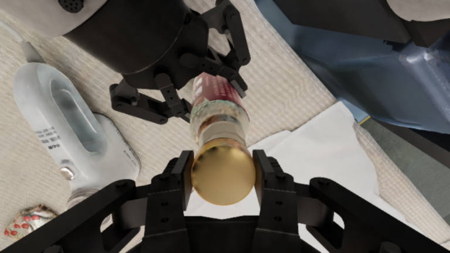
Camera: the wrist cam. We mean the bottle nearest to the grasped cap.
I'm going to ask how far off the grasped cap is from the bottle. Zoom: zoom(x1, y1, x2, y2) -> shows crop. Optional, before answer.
zoom(170, 110, 280, 220)
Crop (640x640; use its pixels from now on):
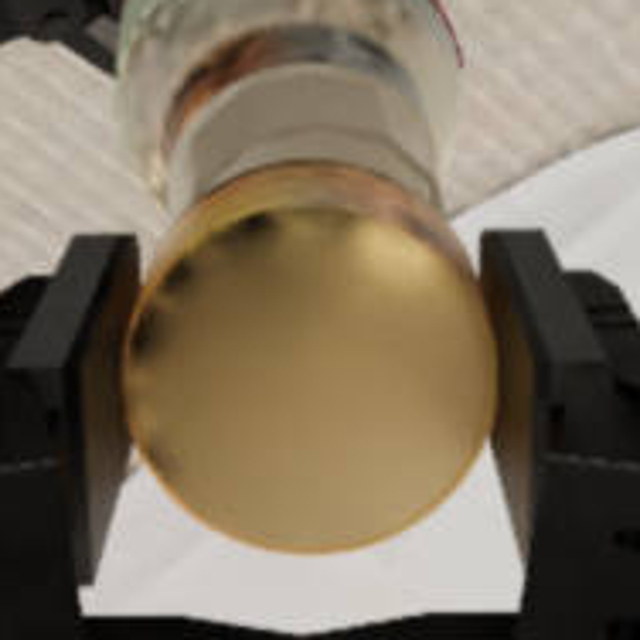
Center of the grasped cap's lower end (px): [311, 322]
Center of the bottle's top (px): [314, 241]
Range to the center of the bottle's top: 17.4 cm
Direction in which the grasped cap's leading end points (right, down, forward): [0.00, -0.22, 0.98]
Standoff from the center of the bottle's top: 14.6 mm
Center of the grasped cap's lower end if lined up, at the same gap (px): [326, 308]
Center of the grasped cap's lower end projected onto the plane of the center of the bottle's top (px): [300, 254]
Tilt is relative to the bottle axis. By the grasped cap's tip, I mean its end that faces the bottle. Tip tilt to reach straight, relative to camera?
15° toward the camera.
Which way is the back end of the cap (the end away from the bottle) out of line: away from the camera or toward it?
Toward it
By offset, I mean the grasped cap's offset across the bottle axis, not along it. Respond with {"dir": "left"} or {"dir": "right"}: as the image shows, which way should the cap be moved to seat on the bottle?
{"dir": "right"}
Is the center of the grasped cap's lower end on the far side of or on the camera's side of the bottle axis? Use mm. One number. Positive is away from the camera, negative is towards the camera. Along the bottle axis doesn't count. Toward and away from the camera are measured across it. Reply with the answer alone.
1.7
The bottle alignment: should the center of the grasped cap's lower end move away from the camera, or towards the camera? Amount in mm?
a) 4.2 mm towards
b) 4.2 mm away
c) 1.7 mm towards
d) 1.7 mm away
c
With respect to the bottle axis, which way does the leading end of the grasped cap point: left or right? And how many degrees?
Right, 4°
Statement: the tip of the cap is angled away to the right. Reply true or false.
true
